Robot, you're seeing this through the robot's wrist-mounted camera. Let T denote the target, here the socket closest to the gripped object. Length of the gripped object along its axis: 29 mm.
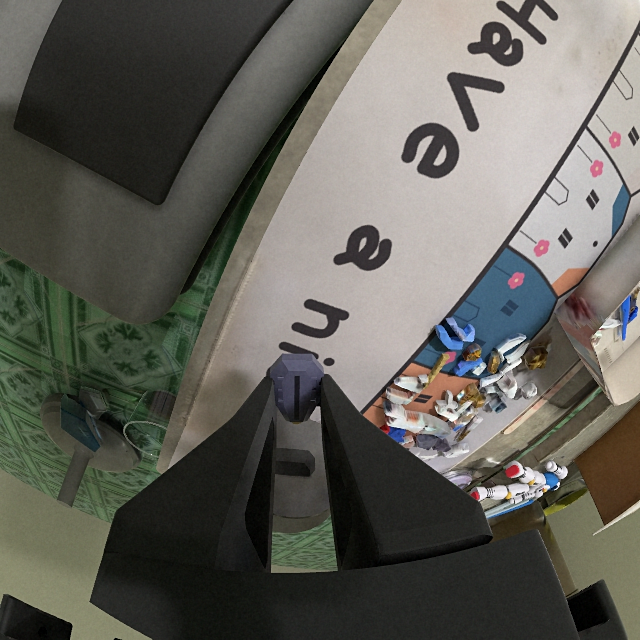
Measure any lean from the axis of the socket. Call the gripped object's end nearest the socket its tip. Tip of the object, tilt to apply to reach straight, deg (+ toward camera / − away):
-7°

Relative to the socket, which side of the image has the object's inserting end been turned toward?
Right

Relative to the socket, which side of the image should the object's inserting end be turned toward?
Left

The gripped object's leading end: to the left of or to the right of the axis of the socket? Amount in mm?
3.2 mm left

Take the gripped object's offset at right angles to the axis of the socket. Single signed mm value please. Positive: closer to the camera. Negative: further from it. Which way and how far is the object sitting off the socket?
6.3

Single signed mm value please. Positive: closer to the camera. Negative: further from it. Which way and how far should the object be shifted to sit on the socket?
-6.3

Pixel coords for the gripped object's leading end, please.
(296, 419)

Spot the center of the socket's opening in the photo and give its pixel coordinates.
(292, 462)

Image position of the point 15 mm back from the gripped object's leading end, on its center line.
(296, 389)

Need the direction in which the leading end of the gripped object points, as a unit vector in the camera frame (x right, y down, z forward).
[-0.05, 0.89, 0.45]

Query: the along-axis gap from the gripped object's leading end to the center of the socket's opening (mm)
42.9

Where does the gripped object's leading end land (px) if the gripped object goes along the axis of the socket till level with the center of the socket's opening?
(283, 470)
